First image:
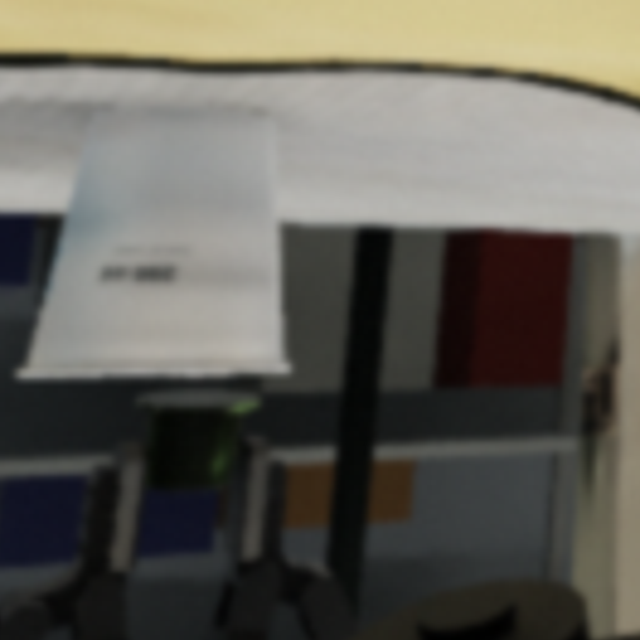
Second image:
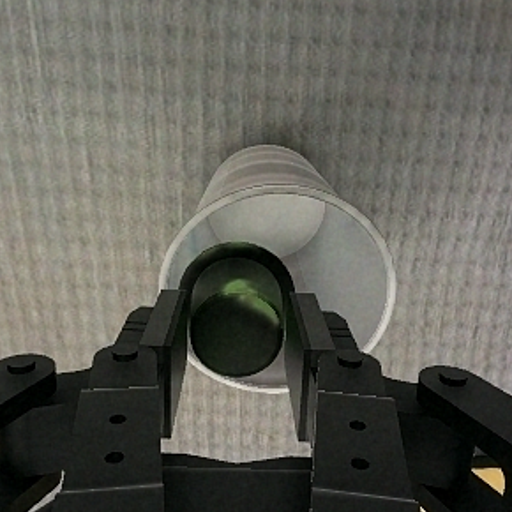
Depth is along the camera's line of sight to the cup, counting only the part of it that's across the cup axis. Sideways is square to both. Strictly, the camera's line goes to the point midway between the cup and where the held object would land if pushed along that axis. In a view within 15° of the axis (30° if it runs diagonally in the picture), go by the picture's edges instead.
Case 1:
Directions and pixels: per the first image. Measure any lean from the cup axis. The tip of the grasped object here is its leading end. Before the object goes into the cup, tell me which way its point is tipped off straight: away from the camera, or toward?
Toward

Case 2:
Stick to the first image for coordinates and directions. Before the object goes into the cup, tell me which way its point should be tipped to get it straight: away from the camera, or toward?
Away

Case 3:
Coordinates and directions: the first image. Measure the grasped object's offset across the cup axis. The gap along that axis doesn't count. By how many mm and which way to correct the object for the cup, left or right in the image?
12 mm left

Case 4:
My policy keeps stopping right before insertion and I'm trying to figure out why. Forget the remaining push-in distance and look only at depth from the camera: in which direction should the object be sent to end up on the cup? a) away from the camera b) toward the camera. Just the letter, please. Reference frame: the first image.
b

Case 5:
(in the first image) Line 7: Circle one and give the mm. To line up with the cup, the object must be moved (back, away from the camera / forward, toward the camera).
Forward, toward the camera, 7 mm
